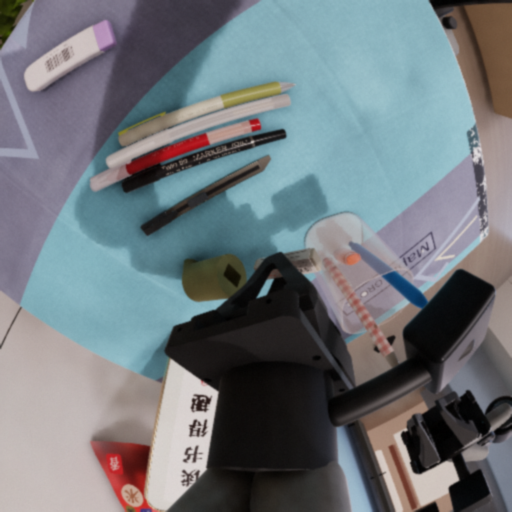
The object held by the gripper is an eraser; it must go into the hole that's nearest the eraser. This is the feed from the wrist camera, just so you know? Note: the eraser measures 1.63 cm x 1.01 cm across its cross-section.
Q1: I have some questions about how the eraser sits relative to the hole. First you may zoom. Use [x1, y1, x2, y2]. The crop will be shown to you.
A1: [180, 190, 340, 350]
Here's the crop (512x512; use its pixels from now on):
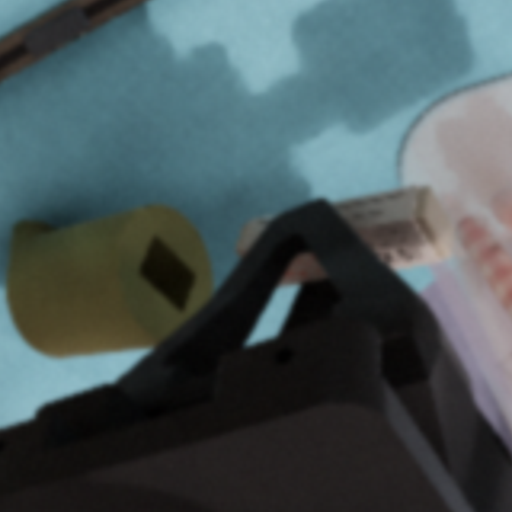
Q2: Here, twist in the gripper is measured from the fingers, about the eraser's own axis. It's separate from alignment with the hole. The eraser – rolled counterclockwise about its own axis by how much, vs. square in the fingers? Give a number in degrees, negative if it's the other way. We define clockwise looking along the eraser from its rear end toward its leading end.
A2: 7.0
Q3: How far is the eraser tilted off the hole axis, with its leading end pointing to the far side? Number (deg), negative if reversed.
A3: -0.8
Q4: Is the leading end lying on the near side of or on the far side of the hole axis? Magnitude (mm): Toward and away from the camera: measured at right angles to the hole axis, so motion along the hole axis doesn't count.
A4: 3 mm to the far side
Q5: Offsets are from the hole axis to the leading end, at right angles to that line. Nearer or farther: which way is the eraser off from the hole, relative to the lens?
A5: Farther
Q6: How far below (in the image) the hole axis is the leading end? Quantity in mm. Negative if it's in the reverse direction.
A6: 0
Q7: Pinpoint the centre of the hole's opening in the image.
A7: [168, 273]
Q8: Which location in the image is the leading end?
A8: [254, 255]
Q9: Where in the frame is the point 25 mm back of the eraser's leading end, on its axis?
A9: [340, 240]
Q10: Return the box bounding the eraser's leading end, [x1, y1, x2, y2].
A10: [233, 222, 274, 288]
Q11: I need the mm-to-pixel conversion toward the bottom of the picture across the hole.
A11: 3.7
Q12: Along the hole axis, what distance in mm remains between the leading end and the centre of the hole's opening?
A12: 27 mm
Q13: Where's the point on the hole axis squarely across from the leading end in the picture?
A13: [247, 258]
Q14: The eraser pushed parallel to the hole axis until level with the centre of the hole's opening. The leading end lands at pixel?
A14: [175, 271]
